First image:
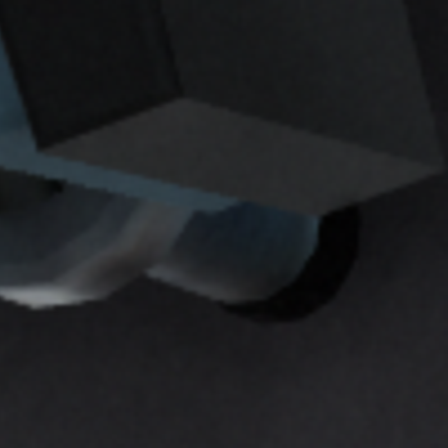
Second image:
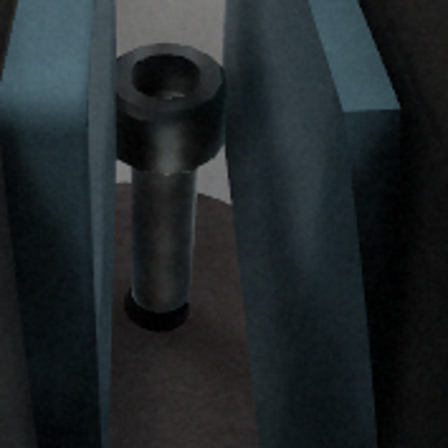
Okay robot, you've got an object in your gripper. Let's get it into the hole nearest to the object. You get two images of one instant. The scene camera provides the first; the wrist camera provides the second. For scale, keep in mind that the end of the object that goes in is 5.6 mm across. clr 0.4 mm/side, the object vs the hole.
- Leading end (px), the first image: (243, 221)
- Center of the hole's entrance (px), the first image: (273, 229)
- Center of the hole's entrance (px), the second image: (156, 306)
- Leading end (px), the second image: (160, 292)
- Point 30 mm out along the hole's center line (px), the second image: (223, 57)
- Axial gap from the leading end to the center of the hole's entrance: 2.3 mm
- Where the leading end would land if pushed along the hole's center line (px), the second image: (156, 307)
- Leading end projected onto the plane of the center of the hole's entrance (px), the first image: (271, 225)
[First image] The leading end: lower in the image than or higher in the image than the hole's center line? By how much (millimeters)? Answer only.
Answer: Higher, 0.1 mm
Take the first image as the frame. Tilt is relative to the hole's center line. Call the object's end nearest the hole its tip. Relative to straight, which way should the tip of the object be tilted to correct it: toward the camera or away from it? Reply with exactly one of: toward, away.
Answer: toward
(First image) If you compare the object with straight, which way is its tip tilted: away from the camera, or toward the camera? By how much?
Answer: Away from the camera, 8 degrees
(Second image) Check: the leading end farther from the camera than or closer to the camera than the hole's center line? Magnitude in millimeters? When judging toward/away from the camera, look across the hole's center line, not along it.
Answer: Closer, 0.2 mm
